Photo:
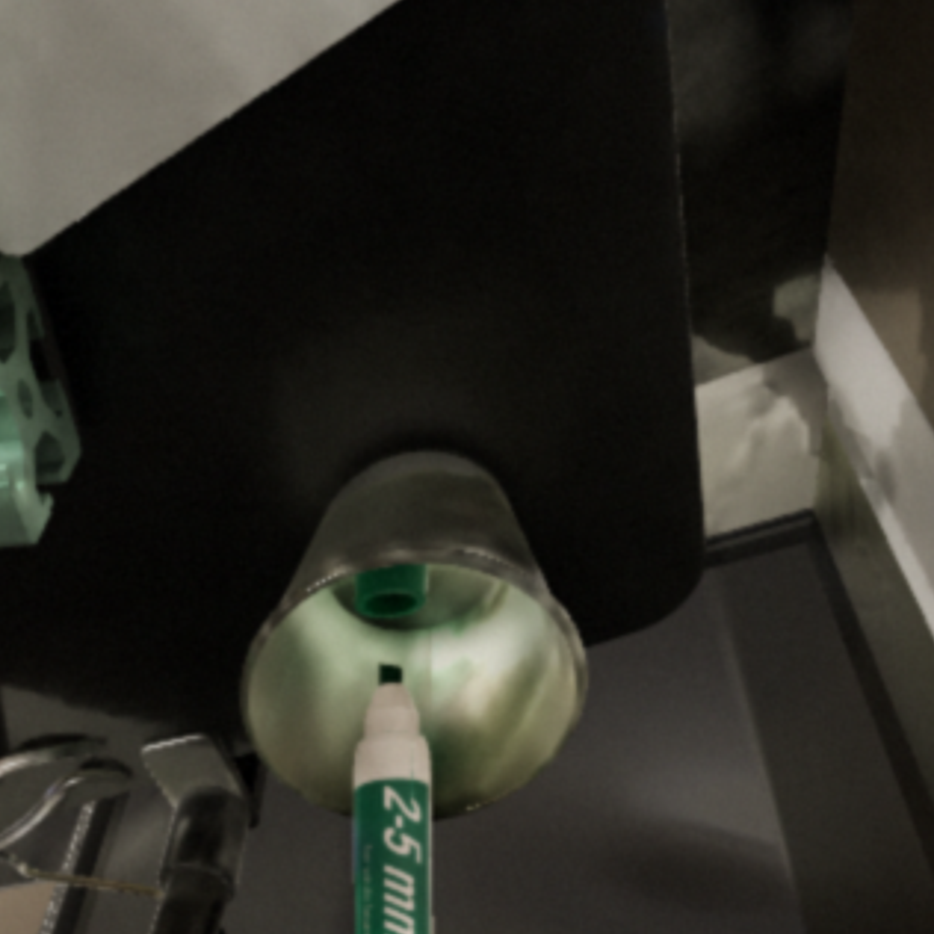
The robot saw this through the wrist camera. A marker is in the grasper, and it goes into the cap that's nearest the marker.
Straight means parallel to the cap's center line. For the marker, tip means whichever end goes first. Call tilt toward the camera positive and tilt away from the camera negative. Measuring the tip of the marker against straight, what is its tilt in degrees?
-9°
